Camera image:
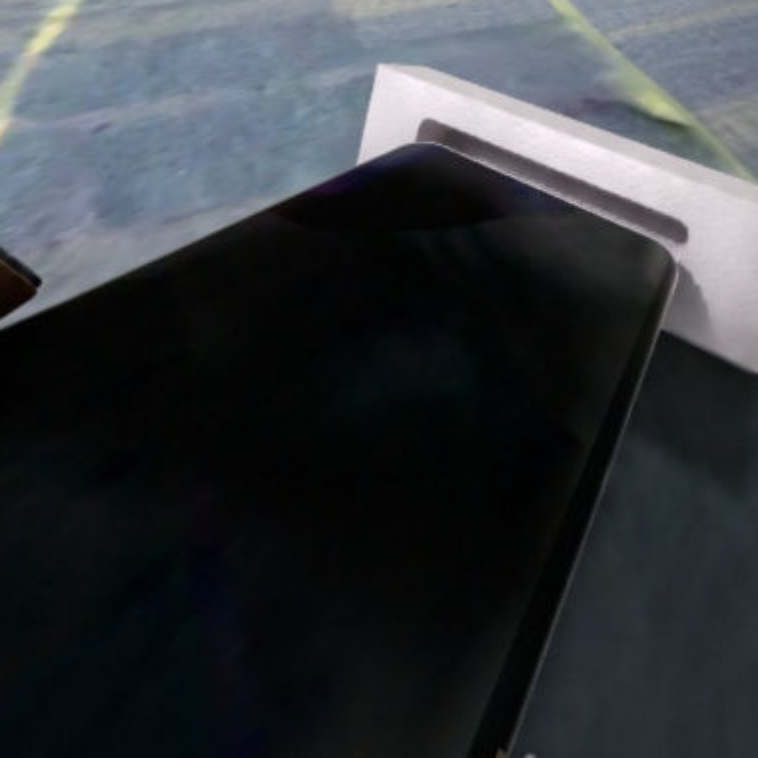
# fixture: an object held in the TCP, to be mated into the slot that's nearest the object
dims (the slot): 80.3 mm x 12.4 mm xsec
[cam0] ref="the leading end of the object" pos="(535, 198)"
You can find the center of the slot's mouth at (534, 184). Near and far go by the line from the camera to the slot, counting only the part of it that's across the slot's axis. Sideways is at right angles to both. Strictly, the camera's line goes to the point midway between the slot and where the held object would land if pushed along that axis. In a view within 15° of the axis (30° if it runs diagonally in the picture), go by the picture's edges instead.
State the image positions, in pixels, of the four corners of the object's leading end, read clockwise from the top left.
(432, 137), (670, 241), (660, 270), (430, 164)
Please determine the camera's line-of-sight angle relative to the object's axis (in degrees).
40°
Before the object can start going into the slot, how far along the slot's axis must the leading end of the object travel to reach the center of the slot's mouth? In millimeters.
1.8 mm
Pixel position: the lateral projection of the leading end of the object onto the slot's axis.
(531, 186)
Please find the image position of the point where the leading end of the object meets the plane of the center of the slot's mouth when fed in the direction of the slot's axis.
(538, 196)
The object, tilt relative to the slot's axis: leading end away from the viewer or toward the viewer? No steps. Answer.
Toward
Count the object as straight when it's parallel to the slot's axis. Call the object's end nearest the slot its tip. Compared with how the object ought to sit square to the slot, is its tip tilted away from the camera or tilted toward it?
Toward it
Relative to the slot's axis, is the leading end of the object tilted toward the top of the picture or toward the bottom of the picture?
Up
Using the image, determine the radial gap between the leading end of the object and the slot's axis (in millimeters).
3.2 mm
